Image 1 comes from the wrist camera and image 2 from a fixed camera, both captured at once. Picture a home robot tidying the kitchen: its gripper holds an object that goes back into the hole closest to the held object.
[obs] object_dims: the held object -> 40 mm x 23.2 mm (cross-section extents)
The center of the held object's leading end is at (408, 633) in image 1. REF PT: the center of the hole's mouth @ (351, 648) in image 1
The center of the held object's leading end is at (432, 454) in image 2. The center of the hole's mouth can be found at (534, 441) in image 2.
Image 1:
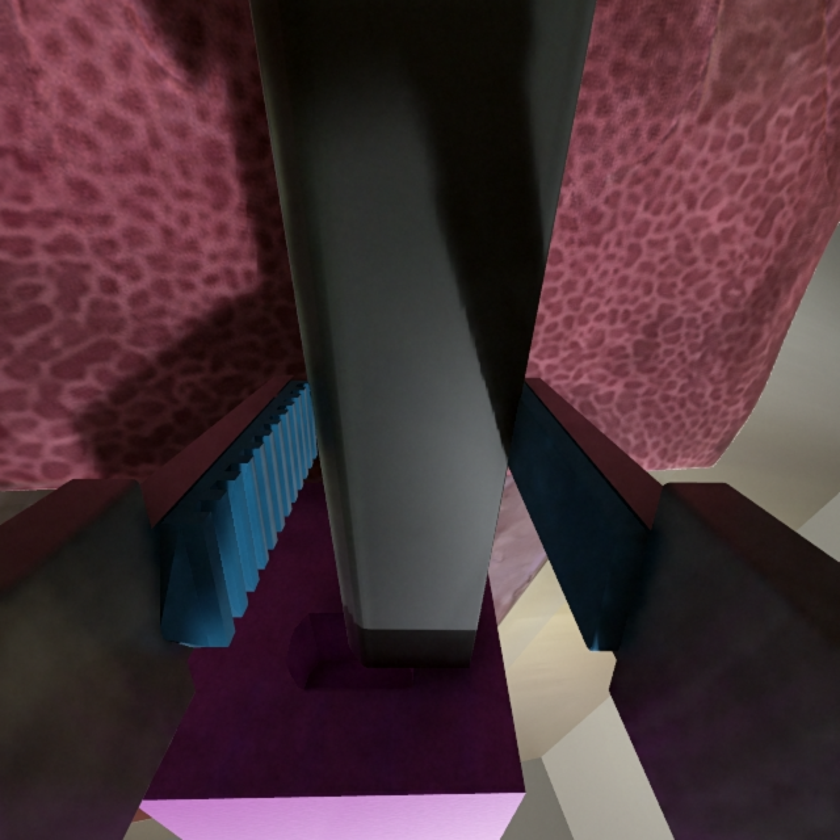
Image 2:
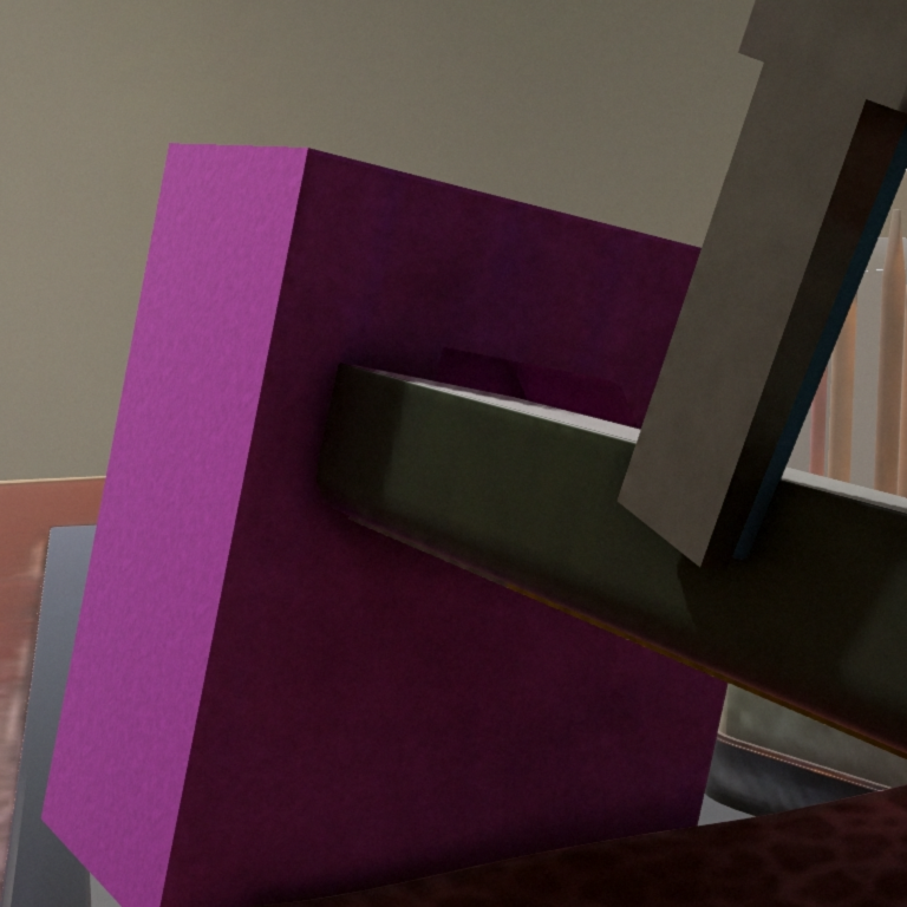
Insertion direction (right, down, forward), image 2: [-0.50, -0.16, 0.85]

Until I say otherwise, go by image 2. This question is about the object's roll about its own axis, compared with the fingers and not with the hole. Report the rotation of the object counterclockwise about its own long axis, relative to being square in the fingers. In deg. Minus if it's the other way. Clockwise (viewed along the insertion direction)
0
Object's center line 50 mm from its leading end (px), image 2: (612, 514)
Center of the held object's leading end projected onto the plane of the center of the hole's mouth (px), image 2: (431, 454)
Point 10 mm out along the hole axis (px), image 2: (568, 450)
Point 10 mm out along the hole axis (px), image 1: (348, 632)
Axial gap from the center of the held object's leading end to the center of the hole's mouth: 0.2 mm

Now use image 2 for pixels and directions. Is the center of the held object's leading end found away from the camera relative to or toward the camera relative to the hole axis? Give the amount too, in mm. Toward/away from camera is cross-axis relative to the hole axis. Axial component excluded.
Toward, 18.2 mm

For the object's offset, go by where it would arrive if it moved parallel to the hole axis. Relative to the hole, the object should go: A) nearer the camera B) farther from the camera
B

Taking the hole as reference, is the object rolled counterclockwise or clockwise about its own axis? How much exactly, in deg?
Clockwise, 1°
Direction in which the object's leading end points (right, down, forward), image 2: [-0.50, -0.16, 0.85]
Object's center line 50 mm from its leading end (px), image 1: (409, 538)

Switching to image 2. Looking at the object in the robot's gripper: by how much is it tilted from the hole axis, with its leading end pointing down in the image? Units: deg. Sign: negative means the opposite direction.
0
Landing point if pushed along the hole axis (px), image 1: (408, 633)
